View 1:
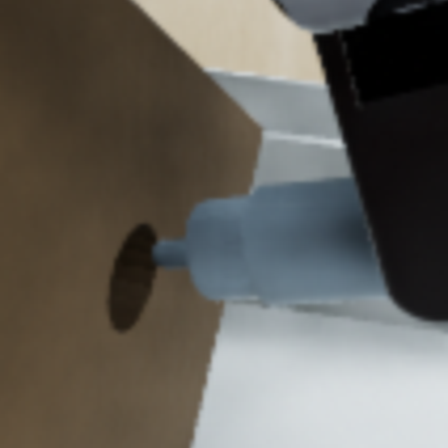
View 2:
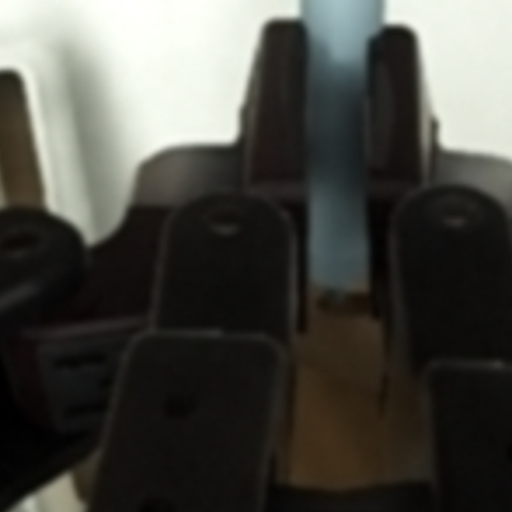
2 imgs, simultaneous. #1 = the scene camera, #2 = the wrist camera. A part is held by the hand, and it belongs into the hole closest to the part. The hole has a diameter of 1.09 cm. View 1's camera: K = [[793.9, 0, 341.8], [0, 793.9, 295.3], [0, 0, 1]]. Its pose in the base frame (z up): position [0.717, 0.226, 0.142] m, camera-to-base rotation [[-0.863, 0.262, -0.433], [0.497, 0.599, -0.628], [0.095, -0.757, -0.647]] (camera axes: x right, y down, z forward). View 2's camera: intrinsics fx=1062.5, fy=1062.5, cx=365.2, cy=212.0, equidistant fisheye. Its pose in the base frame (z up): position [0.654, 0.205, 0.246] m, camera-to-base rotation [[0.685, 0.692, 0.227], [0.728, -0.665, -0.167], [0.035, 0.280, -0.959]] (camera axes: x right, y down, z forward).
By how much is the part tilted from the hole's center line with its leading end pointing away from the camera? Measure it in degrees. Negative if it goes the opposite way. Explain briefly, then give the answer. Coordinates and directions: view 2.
If it were straight, the part would be seen about 69° from end-on
It's seen about 48° from end-on
Its tail end leans 69 - 48 = 21° towards the camera, so its leading end points away from the camera
Answer: 21
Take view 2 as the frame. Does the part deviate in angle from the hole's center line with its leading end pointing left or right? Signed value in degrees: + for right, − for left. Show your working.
Leading end at x=335, y=300
30 mm back along its center line: x=339, y=137
If it were straight, that would be at x=336, y=109
The difference has a component of 4.1 px right
At about 7.01 px/mm, that's 4.1 / 7.01 = 0.6 mm
Its tail end leans asin(0.6 / 30) = 1° that way, so its leading end points left
Answer: -1
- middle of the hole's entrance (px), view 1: x=134, y=278
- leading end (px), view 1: x=153, y=255
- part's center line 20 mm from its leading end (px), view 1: x=342, y=240
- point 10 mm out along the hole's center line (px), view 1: x=231, y=301
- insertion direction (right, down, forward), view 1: [-0.97, -0.23, 0.12]
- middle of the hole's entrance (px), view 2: x=349, y=303
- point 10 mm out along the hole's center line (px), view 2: x=350, y=242
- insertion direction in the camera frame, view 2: [-0.01, 0.96, 0.28]
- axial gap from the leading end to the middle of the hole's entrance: 1.1 mm
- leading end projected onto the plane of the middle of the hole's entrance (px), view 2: x=335, y=307
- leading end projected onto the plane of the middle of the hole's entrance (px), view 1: x=143, y=253
